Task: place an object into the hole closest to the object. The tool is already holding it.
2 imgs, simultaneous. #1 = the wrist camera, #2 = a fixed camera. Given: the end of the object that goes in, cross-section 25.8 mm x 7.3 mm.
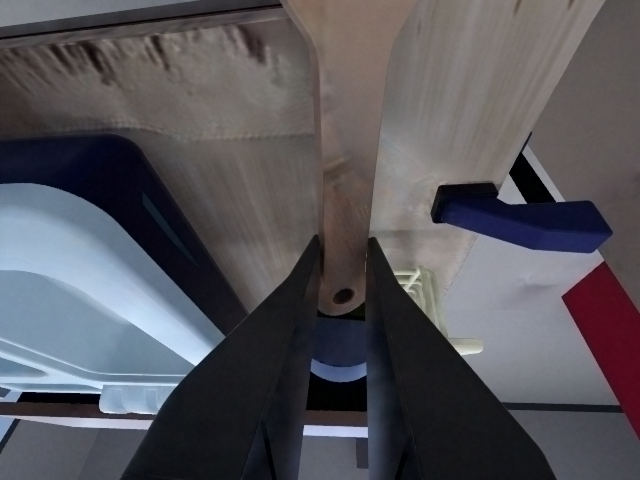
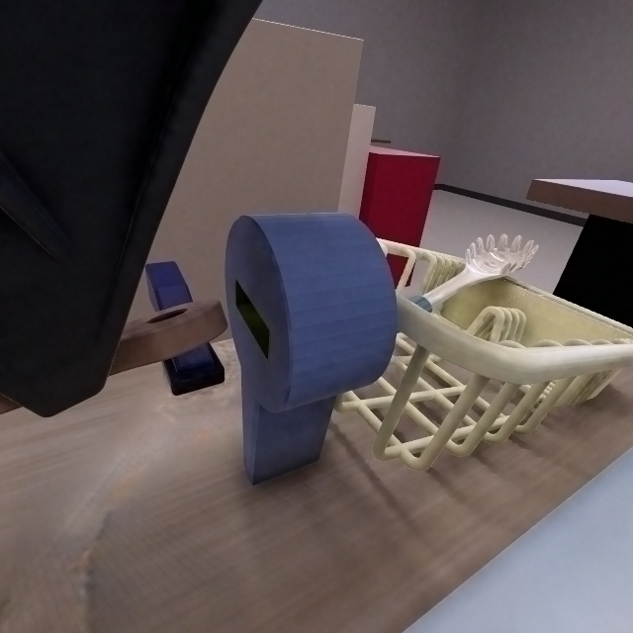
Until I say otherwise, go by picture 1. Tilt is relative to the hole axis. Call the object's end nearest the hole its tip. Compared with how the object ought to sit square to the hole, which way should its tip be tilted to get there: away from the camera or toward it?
Away from the camera

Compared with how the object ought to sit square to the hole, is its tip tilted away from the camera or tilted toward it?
Toward it

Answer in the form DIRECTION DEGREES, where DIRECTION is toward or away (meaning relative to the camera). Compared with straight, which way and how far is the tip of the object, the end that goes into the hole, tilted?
toward 12.1

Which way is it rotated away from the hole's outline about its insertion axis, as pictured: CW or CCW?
CCW

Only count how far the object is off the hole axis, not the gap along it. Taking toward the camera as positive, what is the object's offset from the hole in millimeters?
2.8 mm
